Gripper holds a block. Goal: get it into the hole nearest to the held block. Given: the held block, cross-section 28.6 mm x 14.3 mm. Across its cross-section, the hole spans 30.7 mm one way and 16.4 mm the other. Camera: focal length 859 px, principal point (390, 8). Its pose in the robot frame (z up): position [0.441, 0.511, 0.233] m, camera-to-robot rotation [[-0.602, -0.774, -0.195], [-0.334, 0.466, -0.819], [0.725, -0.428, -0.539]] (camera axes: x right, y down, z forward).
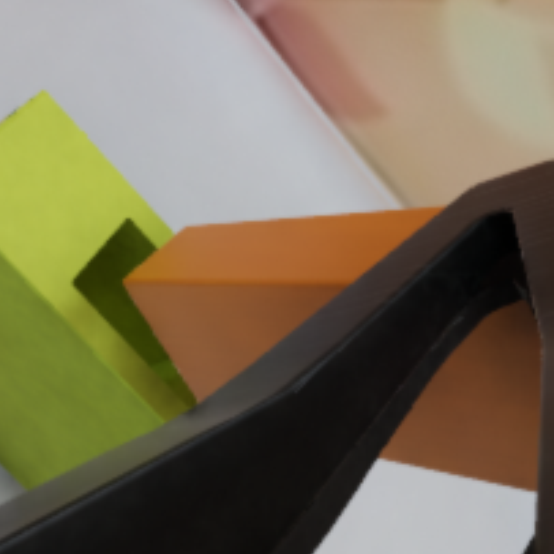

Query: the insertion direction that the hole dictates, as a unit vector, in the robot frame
[0.00, 0.00, -1.00]
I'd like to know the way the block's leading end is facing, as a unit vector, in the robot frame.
[0.11, -0.24, -0.97]
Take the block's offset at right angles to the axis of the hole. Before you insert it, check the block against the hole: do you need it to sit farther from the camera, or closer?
Farther
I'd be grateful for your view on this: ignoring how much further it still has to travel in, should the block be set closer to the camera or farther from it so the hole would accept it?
farther
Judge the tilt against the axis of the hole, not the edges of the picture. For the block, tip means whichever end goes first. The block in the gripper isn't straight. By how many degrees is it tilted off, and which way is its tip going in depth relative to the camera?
9°, tip away from the camera
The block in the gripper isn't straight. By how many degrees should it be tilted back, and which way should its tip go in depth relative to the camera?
9°, tip toward the camera
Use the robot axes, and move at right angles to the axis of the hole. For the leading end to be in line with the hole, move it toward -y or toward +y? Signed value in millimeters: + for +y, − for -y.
-4.4
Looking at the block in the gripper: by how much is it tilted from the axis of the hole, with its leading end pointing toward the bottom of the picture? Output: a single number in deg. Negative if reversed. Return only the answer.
-12
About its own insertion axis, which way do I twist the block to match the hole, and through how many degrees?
Counterclockwise, through 7 degrees.
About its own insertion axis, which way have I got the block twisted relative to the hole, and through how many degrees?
Clockwise, through 7 degrees.
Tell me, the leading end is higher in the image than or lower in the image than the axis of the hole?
lower
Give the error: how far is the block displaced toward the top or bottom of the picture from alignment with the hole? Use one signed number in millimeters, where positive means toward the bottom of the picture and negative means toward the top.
+4.2 mm
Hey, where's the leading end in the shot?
(198, 322)
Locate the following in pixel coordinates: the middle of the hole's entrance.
(158, 310)
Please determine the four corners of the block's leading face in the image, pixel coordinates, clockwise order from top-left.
(119, 281), (186, 224), (269, 359), (211, 424)
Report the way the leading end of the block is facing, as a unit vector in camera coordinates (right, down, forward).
[-0.69, 0.22, 0.69]
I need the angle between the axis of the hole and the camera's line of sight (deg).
36°
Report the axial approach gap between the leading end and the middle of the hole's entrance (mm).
12.8 mm
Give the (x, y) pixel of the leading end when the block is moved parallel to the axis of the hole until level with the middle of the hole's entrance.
(153, 339)
